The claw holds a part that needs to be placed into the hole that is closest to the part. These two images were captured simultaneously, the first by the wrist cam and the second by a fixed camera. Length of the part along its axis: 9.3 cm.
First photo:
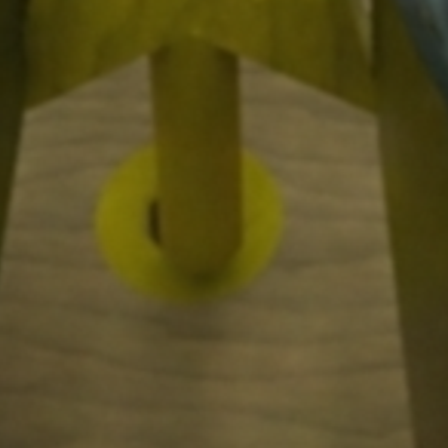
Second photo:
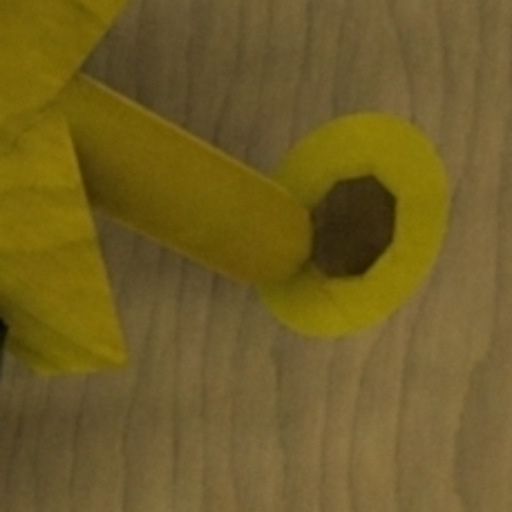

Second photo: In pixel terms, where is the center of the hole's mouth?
(343, 223)
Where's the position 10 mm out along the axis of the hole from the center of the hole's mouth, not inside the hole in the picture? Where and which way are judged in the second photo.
(282, 194)
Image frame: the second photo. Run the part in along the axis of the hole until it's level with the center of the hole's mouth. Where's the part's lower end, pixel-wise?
(294, 250)
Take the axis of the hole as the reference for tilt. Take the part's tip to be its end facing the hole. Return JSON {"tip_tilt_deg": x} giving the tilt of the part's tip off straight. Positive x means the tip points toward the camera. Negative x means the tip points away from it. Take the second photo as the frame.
{"tip_tilt_deg": -2.7}
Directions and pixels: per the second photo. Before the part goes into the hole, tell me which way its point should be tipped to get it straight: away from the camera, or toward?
Toward
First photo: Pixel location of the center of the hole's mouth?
(189, 214)
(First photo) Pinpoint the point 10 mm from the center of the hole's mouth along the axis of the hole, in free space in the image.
(187, 164)
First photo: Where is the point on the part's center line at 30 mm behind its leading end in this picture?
(195, 70)
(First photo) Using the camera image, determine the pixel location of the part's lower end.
(203, 246)
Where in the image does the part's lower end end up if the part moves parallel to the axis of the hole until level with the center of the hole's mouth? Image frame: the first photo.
(204, 257)
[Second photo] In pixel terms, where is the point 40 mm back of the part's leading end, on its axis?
(20, 107)
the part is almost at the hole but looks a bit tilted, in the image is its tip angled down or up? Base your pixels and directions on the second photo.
its tip is angled down.
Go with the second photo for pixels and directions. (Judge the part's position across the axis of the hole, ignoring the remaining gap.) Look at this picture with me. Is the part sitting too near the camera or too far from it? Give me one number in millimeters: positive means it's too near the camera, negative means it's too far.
-4 mm
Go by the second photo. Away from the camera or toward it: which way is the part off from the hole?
away
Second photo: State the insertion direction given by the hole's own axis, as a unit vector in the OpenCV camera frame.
[0.76, 0.29, 0.58]
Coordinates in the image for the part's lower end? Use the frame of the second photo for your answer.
(280, 244)
